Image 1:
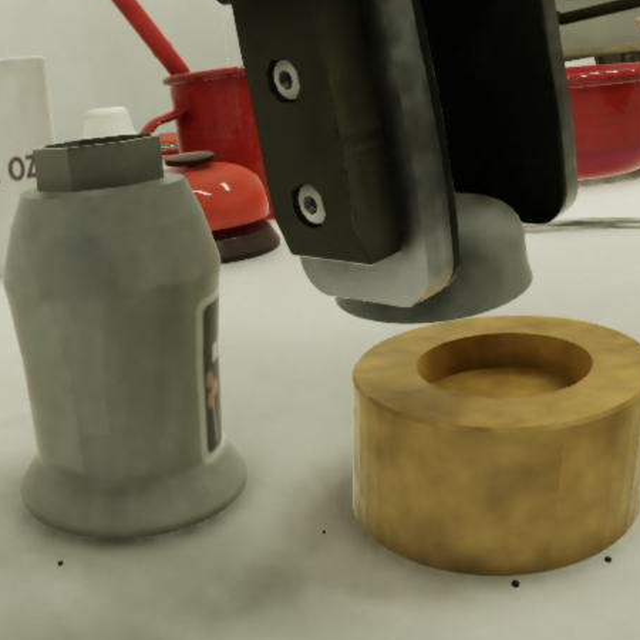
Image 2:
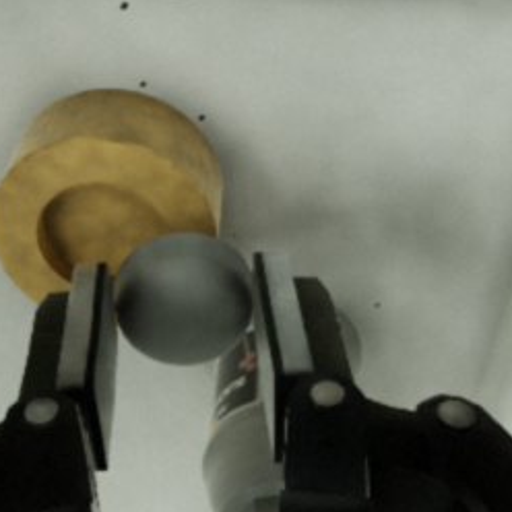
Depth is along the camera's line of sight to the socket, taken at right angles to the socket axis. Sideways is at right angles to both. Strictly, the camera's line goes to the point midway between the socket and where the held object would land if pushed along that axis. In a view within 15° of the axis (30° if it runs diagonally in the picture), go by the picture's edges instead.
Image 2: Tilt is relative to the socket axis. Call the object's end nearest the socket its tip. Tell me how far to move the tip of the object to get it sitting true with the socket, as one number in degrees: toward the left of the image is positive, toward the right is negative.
-6°
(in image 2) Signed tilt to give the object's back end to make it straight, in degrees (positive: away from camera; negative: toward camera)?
+2°
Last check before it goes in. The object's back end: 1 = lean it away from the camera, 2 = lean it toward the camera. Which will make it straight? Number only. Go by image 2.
1
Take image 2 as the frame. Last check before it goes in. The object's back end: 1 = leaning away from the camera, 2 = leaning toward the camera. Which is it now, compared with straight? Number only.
2
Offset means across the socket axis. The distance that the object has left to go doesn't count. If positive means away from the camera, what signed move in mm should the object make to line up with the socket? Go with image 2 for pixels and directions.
+4.5 mm
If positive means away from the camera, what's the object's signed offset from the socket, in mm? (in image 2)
-4.5 mm
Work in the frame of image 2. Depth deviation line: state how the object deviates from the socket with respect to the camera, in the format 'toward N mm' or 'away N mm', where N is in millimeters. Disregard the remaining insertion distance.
toward 4.5 mm
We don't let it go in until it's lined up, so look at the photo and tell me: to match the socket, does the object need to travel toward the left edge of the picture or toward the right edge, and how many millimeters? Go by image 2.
Toward the left edge, 19.7 mm
